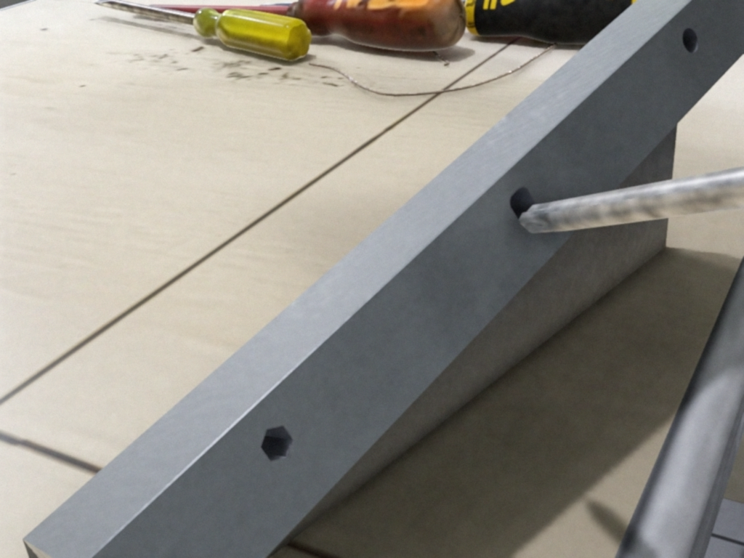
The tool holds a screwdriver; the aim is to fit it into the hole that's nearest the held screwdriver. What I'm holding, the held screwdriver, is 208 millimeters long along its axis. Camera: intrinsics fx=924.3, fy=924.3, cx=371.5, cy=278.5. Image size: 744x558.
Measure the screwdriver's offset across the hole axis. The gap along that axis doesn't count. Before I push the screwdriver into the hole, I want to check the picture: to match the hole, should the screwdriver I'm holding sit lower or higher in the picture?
higher
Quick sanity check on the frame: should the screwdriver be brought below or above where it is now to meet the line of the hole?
Above
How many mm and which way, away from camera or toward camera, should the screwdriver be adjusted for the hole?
3.9 mm away from the camera.
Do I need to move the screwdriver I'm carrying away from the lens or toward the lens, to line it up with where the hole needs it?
I need to move it away from the lens.
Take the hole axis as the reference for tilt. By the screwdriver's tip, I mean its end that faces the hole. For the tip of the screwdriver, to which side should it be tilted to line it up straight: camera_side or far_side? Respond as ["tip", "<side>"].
["tip", "camera_side"]
